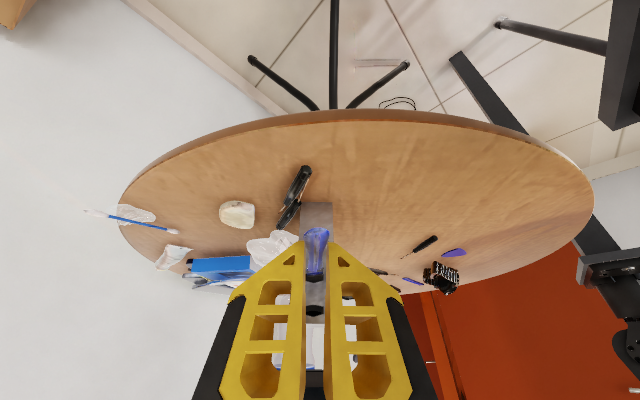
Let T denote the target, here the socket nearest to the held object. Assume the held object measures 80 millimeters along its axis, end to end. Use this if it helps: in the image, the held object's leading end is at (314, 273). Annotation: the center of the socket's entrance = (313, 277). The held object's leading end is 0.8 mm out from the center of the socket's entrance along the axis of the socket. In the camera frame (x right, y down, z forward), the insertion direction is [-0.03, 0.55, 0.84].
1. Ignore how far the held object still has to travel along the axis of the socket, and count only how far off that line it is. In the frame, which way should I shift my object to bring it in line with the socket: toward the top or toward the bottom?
bottom
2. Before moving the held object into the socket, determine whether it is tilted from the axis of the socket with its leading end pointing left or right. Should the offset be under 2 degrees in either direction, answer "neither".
neither
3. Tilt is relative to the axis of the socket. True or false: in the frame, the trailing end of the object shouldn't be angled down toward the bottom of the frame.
True
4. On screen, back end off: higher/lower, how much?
Lower, 3°
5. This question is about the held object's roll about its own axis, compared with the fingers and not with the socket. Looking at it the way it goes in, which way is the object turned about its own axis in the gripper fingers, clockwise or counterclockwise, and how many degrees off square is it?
7° counterclockwise
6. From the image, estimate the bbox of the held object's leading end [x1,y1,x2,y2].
[306, 270, 323, 276]
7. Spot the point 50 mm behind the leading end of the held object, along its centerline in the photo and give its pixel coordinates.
(316, 253)
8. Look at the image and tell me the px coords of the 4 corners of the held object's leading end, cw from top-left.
(306, 272), (322, 270), (323, 274), (307, 276)
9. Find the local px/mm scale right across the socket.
1.4
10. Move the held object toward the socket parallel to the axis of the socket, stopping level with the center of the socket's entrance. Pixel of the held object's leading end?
(314, 273)
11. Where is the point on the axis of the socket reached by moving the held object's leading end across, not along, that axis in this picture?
(313, 277)
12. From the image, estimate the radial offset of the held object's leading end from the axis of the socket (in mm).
3 mm
